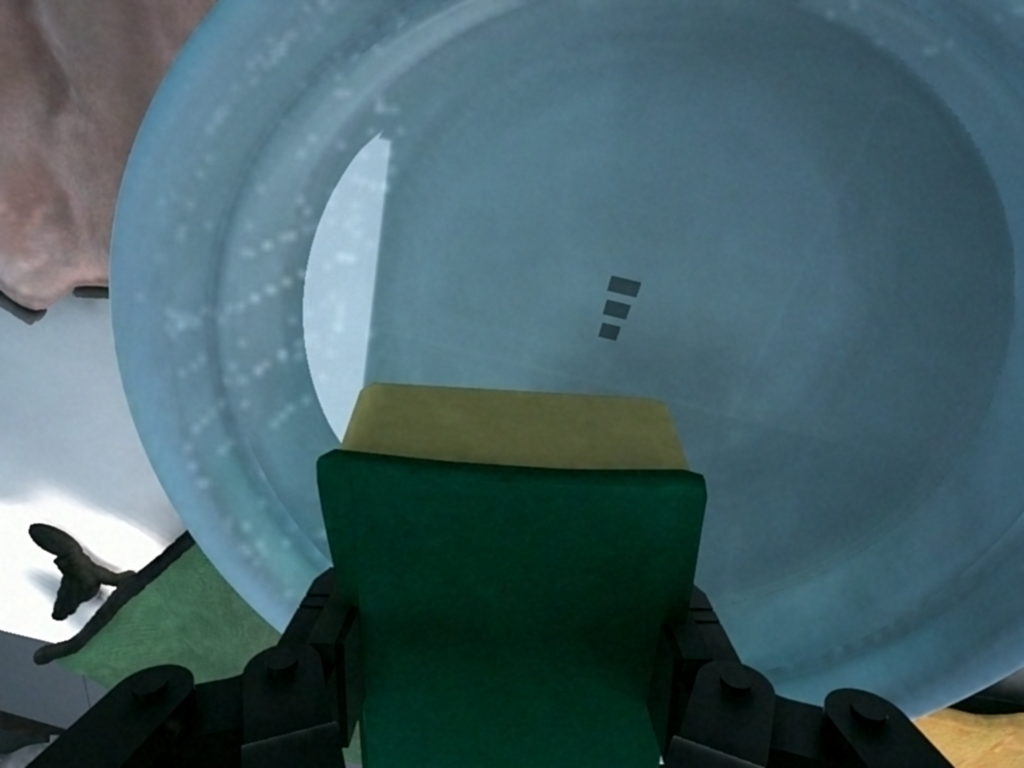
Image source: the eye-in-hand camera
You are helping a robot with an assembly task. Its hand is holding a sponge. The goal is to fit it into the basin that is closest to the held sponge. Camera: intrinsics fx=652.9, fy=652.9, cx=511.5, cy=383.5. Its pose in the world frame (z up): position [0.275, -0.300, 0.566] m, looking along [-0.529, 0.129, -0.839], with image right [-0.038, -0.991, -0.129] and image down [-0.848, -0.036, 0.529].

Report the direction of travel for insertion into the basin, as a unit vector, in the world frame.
[0.00, 0.00, -1.00]

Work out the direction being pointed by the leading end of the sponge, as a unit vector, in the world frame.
[-0.08, 0.09, -0.99]

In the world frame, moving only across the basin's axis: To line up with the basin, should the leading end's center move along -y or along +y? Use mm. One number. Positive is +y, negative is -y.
-24.7

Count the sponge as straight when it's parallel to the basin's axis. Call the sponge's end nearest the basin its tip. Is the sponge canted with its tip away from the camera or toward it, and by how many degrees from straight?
Tip away from the camera, 5°

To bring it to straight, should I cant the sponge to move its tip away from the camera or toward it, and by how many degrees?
Tip toward the camera, 5°

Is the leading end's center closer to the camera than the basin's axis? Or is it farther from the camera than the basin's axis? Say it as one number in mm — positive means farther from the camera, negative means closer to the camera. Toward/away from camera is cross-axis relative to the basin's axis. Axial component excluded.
15.4

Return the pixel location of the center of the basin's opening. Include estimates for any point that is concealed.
[617, 429]

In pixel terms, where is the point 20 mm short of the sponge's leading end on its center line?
[507, 628]

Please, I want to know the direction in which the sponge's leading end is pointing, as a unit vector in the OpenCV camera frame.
[0.04, -0.46, 0.89]

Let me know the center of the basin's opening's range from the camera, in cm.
17.9 cm

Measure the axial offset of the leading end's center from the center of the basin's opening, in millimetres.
36.6

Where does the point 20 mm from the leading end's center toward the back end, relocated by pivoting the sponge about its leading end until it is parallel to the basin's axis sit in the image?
[499, 633]

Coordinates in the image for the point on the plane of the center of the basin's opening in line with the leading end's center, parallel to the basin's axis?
[527, 465]
